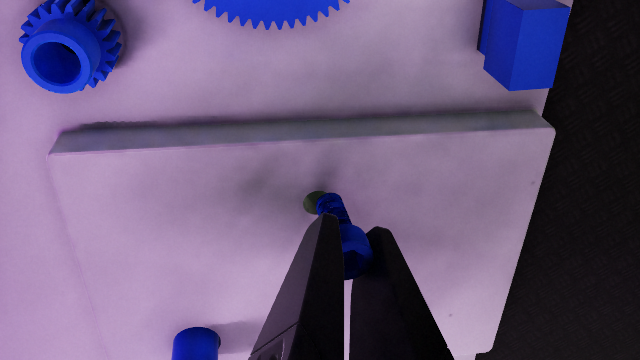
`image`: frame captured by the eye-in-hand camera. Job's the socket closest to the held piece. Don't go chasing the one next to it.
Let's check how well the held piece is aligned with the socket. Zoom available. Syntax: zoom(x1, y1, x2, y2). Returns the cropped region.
zoom(250, 120, 400, 270)
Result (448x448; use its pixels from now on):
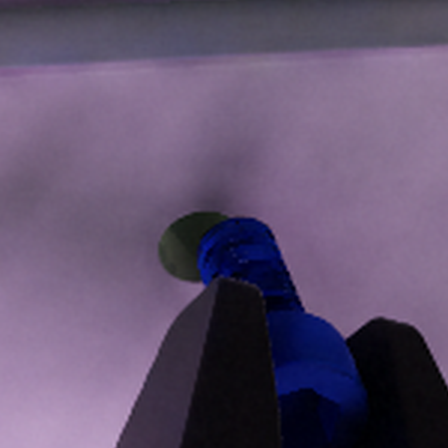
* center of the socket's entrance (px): (202, 248)
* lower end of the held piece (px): (235, 248)
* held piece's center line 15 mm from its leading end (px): (263, 335)
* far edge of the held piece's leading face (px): (243, 280)
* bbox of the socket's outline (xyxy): [160, 212, 243, 282]
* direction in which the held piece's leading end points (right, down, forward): [-0.16, -0.50, 0.85]
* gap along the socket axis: 5.1 mm
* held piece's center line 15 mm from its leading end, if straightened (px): (260, 340)
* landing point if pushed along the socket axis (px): (227, 220)
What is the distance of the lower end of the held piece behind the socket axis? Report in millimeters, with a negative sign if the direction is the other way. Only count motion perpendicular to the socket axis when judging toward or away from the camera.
-2.7
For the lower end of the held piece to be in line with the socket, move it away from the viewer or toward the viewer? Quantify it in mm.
2.7 mm away
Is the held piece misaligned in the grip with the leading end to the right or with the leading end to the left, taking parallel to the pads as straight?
right
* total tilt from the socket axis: 2.7°
